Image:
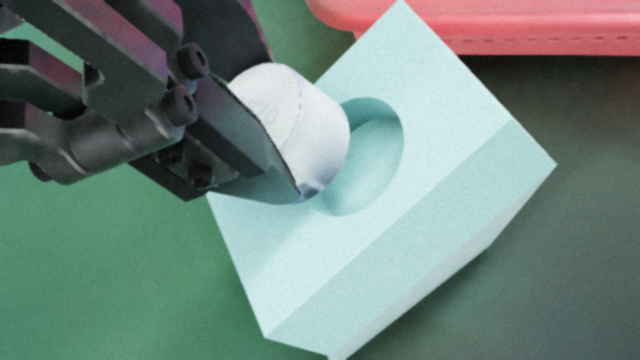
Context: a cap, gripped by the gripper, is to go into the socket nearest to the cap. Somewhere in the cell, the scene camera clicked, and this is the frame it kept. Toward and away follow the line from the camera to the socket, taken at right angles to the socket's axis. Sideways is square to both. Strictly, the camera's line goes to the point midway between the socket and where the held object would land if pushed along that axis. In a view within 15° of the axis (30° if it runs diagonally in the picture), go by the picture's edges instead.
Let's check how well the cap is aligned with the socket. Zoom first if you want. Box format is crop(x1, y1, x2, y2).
crop(120, 0, 430, 310)
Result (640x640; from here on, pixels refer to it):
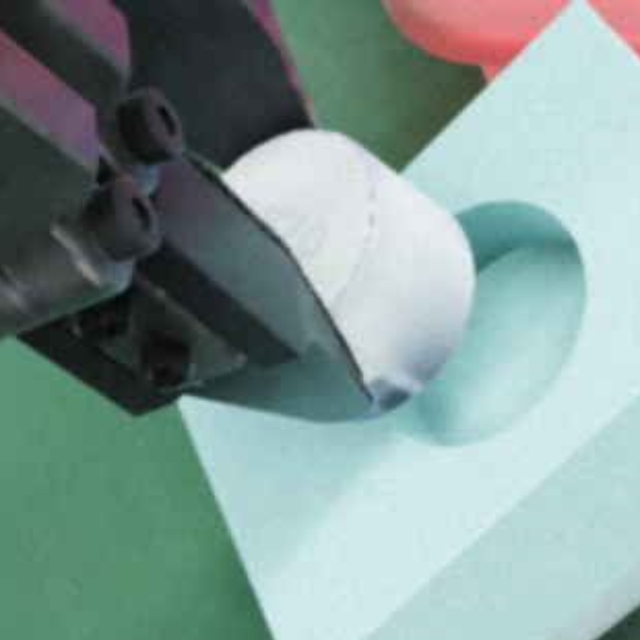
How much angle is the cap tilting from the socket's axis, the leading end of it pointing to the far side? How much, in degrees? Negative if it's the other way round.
2
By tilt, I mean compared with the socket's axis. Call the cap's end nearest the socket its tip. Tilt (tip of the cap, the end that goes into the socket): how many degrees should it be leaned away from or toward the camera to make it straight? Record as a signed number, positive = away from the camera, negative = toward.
-2°
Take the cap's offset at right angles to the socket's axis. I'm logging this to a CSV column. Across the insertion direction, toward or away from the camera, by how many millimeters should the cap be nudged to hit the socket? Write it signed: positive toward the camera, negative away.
10
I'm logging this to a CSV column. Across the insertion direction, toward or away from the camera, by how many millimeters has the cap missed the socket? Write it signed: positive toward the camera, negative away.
-10
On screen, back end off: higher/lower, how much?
Higher, 2°
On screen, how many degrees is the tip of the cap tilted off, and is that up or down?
2°, down
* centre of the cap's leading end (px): x=372, y=310
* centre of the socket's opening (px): x=471, y=320
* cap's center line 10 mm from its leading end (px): x=326, y=278
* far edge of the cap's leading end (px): x=303, y=264
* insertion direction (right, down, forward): [0.60, 0.35, 0.72]
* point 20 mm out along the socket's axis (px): x=376, y=258
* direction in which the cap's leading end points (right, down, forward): [0.56, 0.36, 0.75]
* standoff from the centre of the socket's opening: 7 mm
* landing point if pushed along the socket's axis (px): x=404, y=329
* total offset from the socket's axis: 11 mm
